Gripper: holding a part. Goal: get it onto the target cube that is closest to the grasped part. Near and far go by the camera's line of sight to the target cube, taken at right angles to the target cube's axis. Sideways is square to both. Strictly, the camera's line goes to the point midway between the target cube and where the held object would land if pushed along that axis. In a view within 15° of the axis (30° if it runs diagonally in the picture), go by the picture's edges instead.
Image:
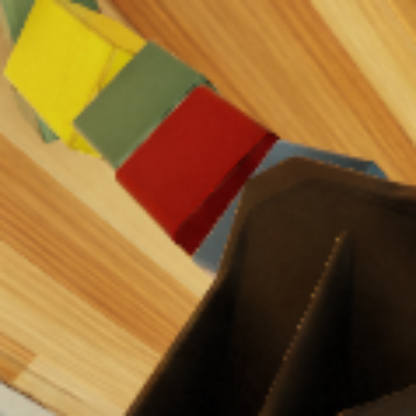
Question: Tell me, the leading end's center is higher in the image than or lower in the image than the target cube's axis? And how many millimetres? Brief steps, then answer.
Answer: Leading end at [279, 239], target cube at [259, 222]
Gap along the axis ≈ 7.4 mm
Pushed straight on, it lands at [260, 222]
Its miss has a component of 0.5 px toward the top of the picture
Scale that way ≈ 4.93 px/mm
Offset = 0.5 / 4.93 = 0.1 mm
Final answer: 0.1 mm higher
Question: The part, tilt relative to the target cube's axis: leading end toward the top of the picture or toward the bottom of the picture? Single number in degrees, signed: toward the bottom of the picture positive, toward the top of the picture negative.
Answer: 11
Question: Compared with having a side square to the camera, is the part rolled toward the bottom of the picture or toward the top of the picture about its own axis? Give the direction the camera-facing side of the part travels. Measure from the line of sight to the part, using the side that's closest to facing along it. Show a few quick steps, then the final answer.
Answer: Across its leading end, its midline runs from [236, 299] to [321, 180]
Square to the camera, that would run from [251, 307] to [306, 170]
So it's rolled about 17° toward the top of the picture
Final answer: Up
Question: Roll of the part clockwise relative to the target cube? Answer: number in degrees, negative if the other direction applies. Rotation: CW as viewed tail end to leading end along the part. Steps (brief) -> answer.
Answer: Across its leading end, its midline runs from [236, 299] to [321, 180]
Matched to the target cube, that would run from [235, 298] to [321, 181]
So it's rolled about 1° anticlockwise
Final answer: -1
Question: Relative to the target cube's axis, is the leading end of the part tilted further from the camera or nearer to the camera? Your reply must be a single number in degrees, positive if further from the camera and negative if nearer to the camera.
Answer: 9
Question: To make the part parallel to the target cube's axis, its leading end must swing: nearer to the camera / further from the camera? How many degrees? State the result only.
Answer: 9° nearer
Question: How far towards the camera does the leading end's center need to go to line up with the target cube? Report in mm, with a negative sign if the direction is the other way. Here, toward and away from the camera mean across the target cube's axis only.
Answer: 0.1
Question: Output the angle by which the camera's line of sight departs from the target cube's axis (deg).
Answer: 43
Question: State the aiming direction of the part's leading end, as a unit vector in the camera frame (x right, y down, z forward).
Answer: [-0.56, -0.13, 0.82]
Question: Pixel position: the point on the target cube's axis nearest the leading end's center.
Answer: [278, 239]
